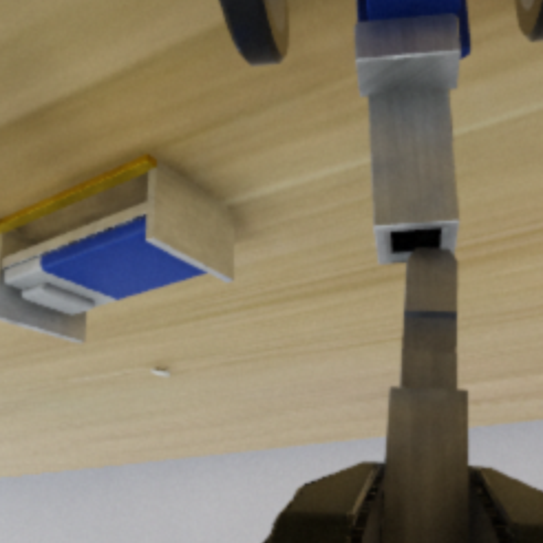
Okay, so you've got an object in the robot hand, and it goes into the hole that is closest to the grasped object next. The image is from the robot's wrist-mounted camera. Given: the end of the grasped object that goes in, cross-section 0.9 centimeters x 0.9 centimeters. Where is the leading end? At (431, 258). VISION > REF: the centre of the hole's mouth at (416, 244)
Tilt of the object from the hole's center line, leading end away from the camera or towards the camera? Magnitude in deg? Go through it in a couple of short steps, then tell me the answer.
If it were straight, the object would be seen about 64° from end-on
It's seen about 49° from end-on
Its tail end leans 64 - 49 = 15° towards the camera, so its leading end points away from the camera
Final answer: 15° away
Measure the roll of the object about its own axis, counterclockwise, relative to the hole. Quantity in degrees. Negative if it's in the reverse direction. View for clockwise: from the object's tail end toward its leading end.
-1
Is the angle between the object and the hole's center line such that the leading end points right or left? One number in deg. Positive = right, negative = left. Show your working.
Leading end at (431, 258)
30 mm back along its center line: (427, 403)
If it were straight, that would be at (442, 417)
The difference has a component of 13.9 px left
At about 5.96 px/mm, that's 13.9 / 5.96 = 2.3 mm
Its tail end leans asin(2.3 / 30) = 4° that way, so its leading end points right
Final answer: 4
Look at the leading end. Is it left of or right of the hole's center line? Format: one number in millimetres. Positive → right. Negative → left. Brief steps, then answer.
Leading end at (431, 258), hole at (416, 244)
Gap along the axis ≈ 2.9 mm
Pushed straight in, it lands at (430, 244)
Its miss has a component of 14.4 px right
Scale that way ≈ 5.4 px/mm
Offset = 14.4 / 5.4 = 2.7 mm
Final answer: 2.7
